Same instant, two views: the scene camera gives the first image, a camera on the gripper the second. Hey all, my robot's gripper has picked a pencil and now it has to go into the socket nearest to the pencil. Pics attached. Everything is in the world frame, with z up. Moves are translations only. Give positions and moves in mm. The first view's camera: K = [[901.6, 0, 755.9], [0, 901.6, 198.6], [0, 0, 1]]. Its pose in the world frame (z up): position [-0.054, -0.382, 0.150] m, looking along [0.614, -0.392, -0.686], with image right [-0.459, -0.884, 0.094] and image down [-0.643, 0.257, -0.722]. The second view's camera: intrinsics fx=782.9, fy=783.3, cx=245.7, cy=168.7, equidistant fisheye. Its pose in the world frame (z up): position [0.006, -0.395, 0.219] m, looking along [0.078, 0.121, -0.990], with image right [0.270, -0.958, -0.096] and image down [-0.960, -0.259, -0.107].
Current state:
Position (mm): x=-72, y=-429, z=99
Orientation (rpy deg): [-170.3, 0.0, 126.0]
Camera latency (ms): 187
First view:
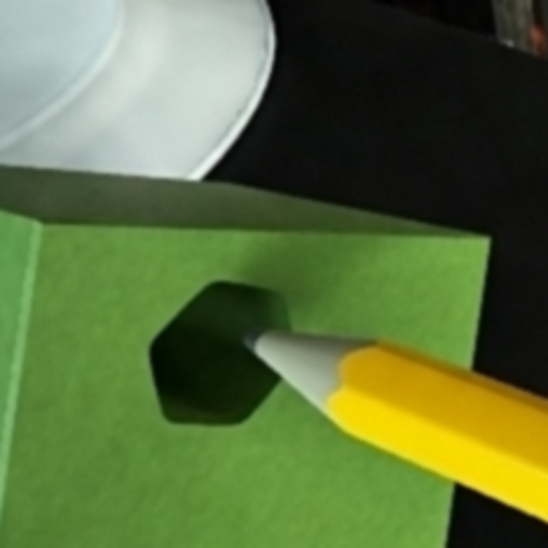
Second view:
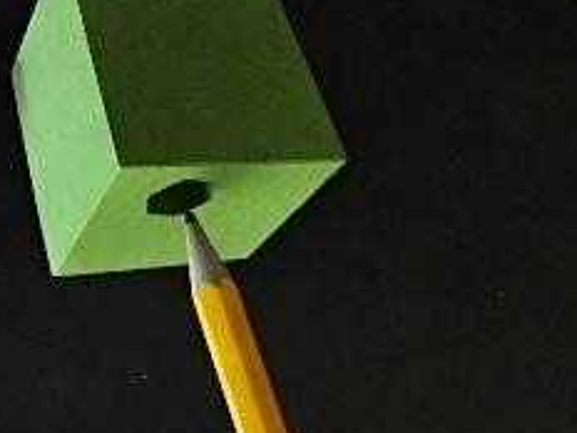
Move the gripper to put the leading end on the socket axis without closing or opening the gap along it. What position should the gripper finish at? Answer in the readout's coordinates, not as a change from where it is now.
x=-73, y=-429, z=97
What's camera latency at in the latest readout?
187 ms
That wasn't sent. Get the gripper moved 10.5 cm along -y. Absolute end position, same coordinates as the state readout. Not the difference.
x=-72, y=-534, z=99
